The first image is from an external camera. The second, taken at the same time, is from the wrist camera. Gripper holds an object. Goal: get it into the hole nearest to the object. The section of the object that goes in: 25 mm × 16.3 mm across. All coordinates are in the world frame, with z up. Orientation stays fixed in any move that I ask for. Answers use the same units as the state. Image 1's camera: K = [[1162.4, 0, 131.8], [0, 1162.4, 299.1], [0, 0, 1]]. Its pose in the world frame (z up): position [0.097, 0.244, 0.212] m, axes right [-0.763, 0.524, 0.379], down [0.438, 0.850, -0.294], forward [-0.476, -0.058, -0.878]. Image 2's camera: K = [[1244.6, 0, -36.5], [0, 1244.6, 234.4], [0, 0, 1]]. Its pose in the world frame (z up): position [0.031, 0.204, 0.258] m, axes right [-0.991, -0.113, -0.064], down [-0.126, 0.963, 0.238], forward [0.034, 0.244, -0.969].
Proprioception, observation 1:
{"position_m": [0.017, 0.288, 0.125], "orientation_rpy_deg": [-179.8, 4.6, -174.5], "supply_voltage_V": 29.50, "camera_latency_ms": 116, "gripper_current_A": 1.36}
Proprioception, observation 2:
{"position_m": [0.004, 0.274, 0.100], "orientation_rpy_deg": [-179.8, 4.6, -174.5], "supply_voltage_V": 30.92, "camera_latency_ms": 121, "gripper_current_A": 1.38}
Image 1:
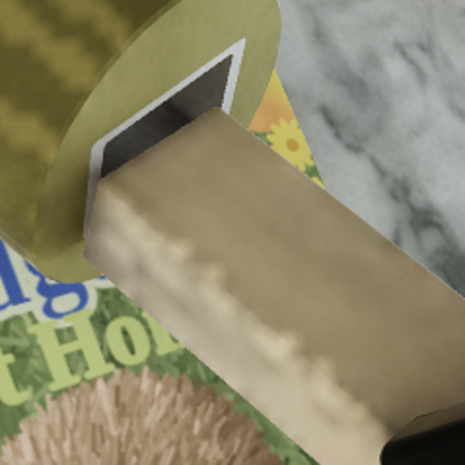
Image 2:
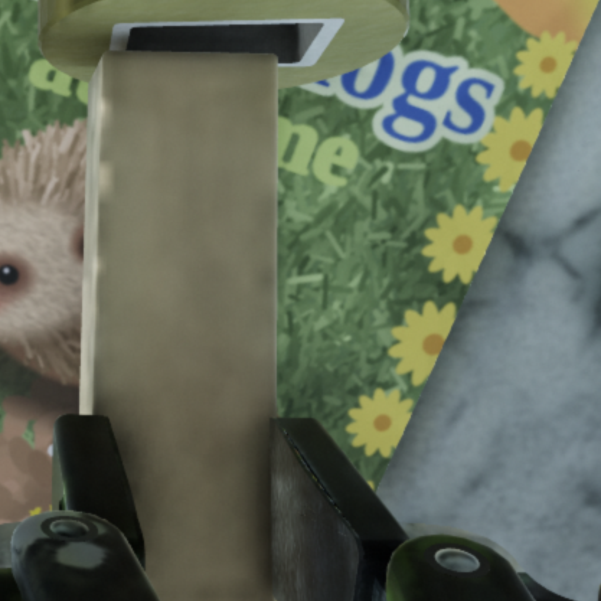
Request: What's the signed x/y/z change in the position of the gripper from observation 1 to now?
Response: [-0.013, -0.014, -0.025]

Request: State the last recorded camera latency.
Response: 121 ms

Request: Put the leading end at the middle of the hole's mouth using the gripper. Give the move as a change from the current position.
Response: [-0.005, -0.004, 0.001]
